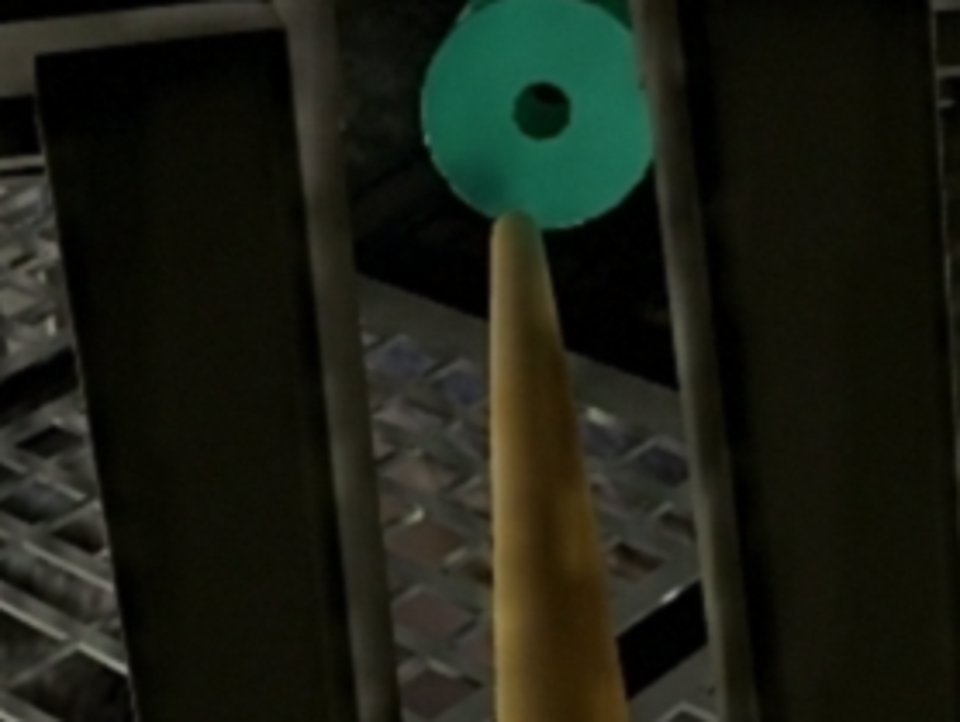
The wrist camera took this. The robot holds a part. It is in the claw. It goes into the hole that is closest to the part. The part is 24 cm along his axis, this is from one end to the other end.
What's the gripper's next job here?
Swing the part's back end 5° left, pivoting on its leading end. Move the part 2 mm right and 10 mm up in the image. Then push it straight in.
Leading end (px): (515, 232)
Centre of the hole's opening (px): (541, 111)
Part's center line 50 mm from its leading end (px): (526, 349)
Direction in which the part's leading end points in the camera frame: [-0.05, -0.17, 0.98]
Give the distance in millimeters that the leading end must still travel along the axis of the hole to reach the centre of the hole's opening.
Unclear when looking along the axis: roughly 1 to 33 mm. A look from the side would help.
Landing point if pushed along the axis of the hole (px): (525, 204)
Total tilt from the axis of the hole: 5°
